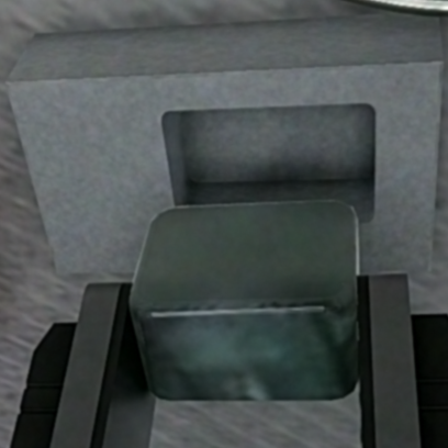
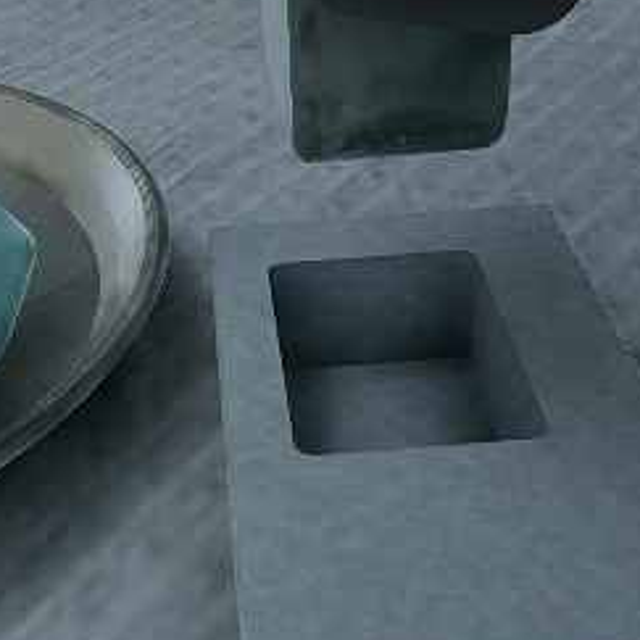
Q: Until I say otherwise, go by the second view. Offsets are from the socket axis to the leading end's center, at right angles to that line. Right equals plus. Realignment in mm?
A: 2 mm

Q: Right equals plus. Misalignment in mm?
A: -2 mm
